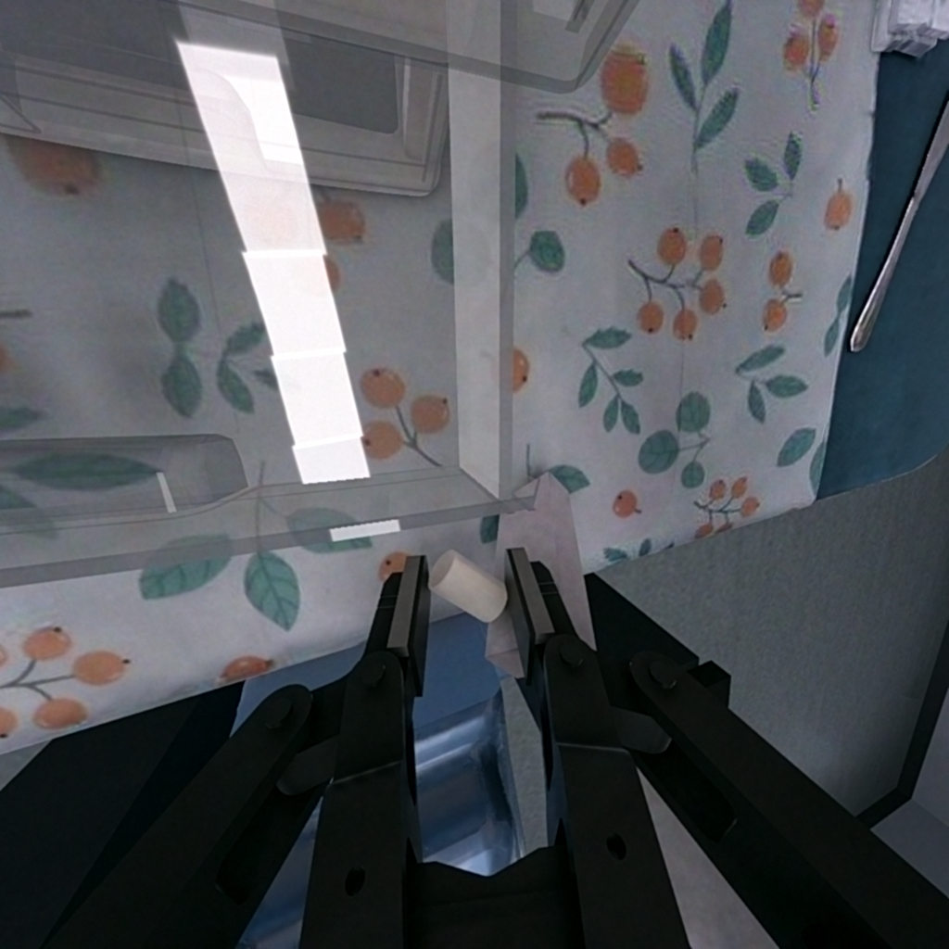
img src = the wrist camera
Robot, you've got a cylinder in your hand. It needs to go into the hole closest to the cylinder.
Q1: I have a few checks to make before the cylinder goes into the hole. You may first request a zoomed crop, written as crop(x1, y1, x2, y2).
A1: crop(410, 530, 560, 680)
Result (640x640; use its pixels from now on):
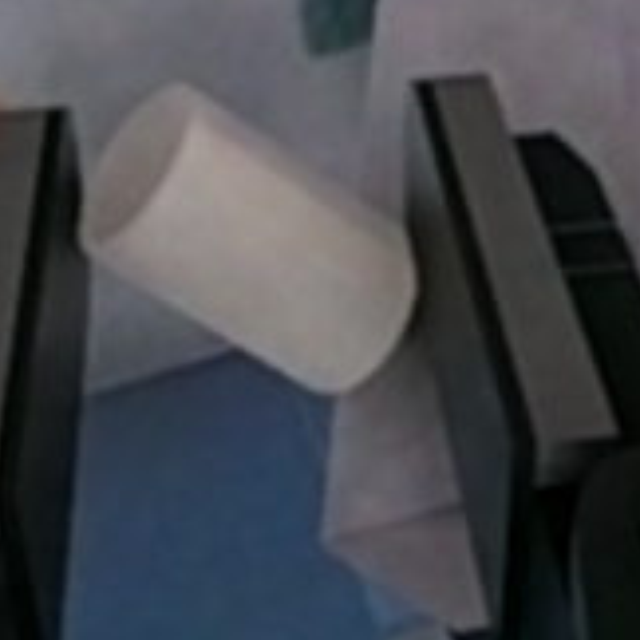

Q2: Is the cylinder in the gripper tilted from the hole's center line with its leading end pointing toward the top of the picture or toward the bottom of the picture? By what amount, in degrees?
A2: up, 3 degrees

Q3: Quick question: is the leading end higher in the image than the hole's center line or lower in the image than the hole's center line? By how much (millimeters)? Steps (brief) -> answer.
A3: Leading end at (359, 307), hole at (457, 302)
Gap along the axis ≈ 9.5 mm
Pushed straight in, it lands at (426, 356)
Its miss has a component of 61.8 px toward the bottom of the picture
Scale that way ≈ 10.84 px/mm
Offset = 61.8 / 10.84 = 5.7 mm
Final answer: lower, 5.7 mm

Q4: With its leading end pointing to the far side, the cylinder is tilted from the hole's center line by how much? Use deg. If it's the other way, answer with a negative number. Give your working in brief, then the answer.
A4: If it were straight, the cylinder would be seen about 53° from end-on
It's seen about 56° from end-on
Its tail end leans 56 - 53 = 3° to the far side, so its leading end points to the near side
Final answer: -3

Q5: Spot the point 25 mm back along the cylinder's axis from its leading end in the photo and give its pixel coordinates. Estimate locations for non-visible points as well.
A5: (150, 174)

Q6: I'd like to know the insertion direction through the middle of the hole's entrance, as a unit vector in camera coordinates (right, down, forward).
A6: [0.69, 0.64, 0.34]

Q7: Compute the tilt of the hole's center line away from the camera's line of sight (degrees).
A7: 50 degrees

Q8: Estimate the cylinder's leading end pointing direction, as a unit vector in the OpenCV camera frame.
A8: [0.75, 0.59, 0.30]

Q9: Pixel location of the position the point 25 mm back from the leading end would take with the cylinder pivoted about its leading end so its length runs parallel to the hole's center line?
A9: (166, 165)
